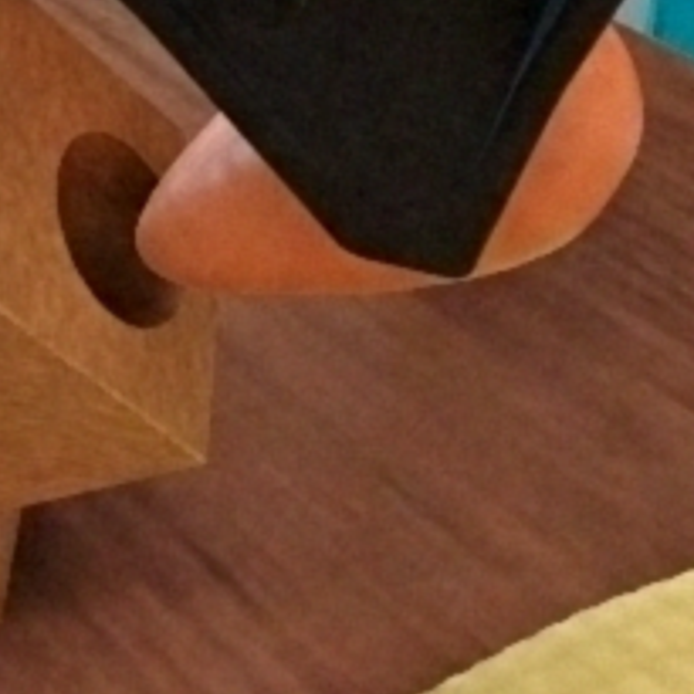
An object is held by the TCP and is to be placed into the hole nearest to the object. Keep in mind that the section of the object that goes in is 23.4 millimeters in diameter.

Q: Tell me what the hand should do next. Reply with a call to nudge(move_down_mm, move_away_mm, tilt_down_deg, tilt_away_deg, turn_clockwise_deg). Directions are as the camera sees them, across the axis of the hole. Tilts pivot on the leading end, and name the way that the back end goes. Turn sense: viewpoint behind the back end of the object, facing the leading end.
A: nudge(-3.5, -1.8, 3, 2, 0)

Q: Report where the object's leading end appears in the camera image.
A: (146, 251)

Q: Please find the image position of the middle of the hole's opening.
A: (123, 228)

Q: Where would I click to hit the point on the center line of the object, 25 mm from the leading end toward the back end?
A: (324, 177)

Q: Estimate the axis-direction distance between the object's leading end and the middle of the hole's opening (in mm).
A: 1 mm

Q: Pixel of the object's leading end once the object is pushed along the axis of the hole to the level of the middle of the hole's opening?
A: (141, 253)

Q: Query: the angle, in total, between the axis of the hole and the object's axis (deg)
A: 4°
